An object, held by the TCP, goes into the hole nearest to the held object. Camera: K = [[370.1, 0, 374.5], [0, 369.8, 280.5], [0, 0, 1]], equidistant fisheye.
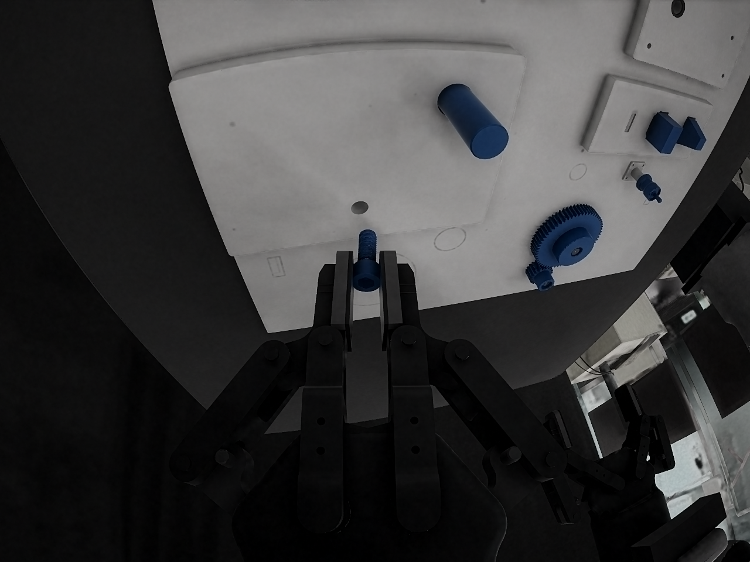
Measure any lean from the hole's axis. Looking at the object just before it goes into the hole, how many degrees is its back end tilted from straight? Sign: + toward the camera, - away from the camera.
+4°

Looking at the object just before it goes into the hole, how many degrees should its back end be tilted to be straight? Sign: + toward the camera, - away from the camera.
-4°

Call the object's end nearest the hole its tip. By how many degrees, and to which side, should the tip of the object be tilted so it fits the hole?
11° to the left

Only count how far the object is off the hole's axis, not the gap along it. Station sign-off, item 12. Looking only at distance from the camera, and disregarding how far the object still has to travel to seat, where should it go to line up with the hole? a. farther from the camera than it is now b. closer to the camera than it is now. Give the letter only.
a
